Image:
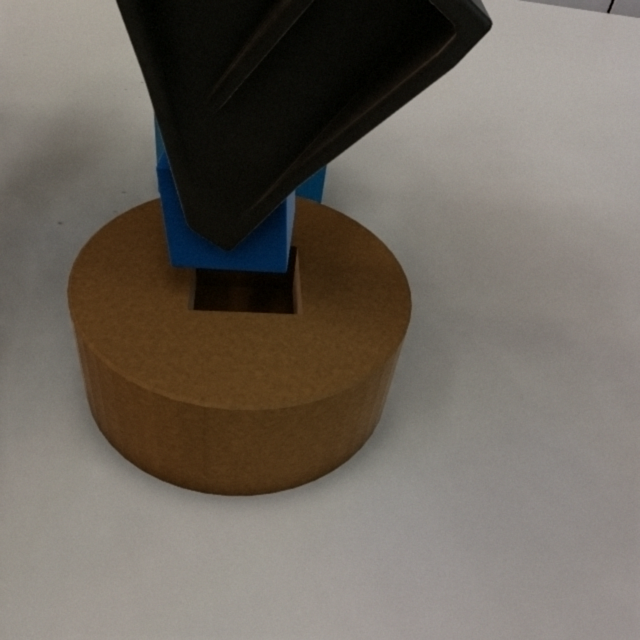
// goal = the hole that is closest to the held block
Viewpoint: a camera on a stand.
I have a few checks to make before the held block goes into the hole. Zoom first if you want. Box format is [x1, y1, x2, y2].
[120, 80, 410, 370]
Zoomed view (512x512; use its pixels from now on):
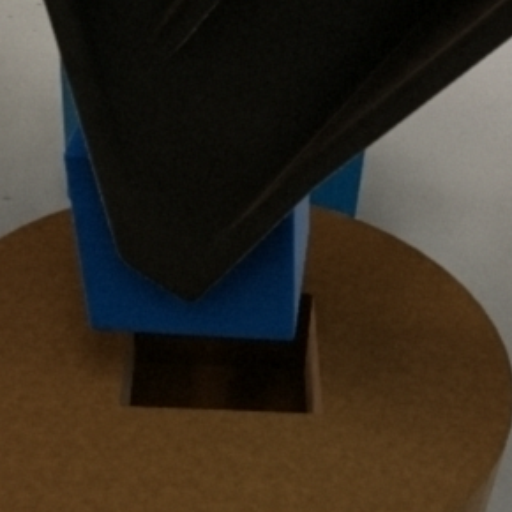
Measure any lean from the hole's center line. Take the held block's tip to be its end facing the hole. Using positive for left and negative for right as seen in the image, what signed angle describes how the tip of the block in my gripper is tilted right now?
-5°
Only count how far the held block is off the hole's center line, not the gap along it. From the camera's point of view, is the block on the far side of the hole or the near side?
The far side
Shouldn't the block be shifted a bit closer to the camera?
Yes
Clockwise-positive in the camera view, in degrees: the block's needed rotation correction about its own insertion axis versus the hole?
-7°
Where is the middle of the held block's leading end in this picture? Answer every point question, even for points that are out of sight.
(206, 277)
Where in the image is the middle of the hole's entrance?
(223, 345)
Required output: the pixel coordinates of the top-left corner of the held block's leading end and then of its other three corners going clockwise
(128, 219), (309, 229), (293, 343), (89, 331)
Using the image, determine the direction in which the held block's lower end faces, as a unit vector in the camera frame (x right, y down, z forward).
[-0.04, 0.73, 0.68]
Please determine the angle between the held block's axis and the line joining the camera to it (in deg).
54
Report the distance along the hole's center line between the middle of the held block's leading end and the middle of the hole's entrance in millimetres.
12.7 mm
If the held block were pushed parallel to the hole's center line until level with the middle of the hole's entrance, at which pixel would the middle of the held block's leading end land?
(203, 341)
